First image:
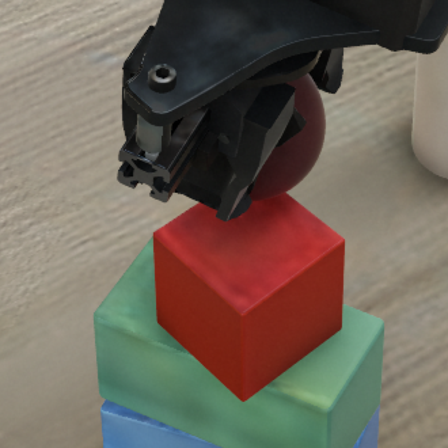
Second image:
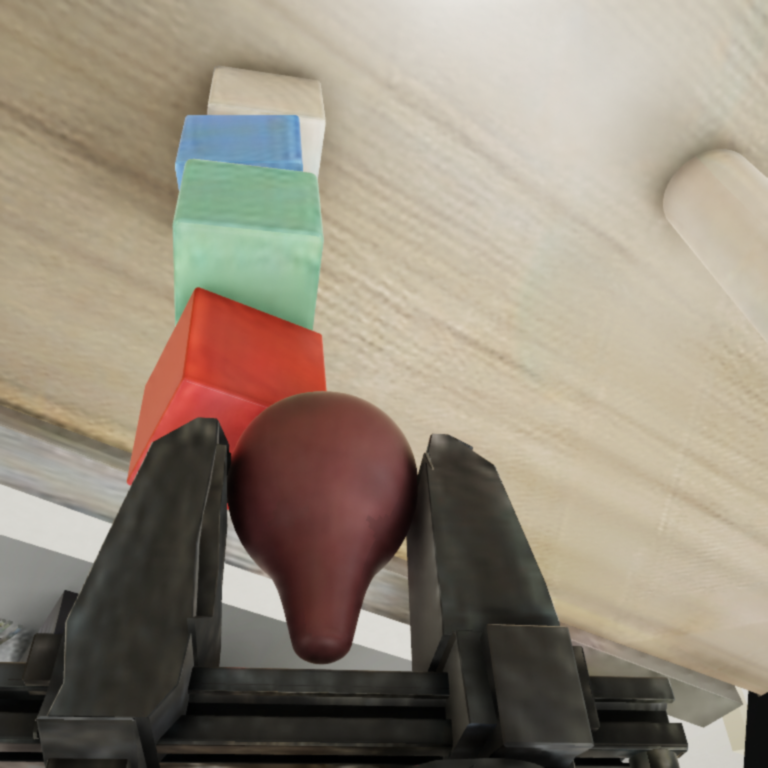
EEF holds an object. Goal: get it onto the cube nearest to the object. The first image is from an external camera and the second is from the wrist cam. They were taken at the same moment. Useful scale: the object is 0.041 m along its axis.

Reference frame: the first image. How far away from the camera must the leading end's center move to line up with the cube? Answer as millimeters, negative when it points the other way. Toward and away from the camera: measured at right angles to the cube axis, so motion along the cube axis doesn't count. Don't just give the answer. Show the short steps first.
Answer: The first image: leading end at [248, 150], cube at [247, 237]
The second image: leading end at [323, 448], cube at [227, 455]
Let g be the gap along the axis, d the offset away from the first image's camera, and s the offset to the right in the first image
s ≈ 0.3 mm
In the first image it looks 18.3 mm out along the axis: 0.66 g + 0.75 d = 18.3
In the second image it looks -2.0 mm out along the axis: 0.7 g - 0.34 d + 0.62 s = -2.0
Solving: g = 6.1 mm, d = 19.0 mm
Final answer: -19.0

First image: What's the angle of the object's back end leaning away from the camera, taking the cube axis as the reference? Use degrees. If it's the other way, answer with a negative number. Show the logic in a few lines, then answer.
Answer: Leading end at [248, 150]
10 mm back along its center line: [247, 120]
If it were straight, that would be at [247, 117]
The difference has a component of 2.0 px closer to the camera
At about 3.47 px/mm, that's 2.0 / 3.47 = 0.6 mm
Its back end leans asin(0.6 / 10) = 3° that way, so its leading end points farther from the camera
Final answer: -3

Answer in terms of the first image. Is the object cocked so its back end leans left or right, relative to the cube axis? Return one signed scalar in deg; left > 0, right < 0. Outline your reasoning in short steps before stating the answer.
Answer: Leading end at [248, 150]
10 mm back along its center line: [247, 120]
If it were straight, that would be at [247, 117]
The difference has a component of 0.2 px left
At about 4.79 px/mm, that's 0.2 / 4.79 = 0.0 mm
Its back end leans asin(0.0 / 10) = 0° that way
Final answer: 0
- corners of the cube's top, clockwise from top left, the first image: [146, 235], [252, 163], [348, 239], [242, 315]
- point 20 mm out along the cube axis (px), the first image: [246, 172]
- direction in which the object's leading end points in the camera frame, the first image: [0.02, 0.61, 0.79]
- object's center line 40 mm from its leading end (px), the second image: [322, 651]
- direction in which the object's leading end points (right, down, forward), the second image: [-0.05, -0.65, 0.76]
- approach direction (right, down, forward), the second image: [-0.11, -0.64, 0.76]
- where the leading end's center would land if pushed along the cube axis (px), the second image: [321, 425]
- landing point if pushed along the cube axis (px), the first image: [248, 170]
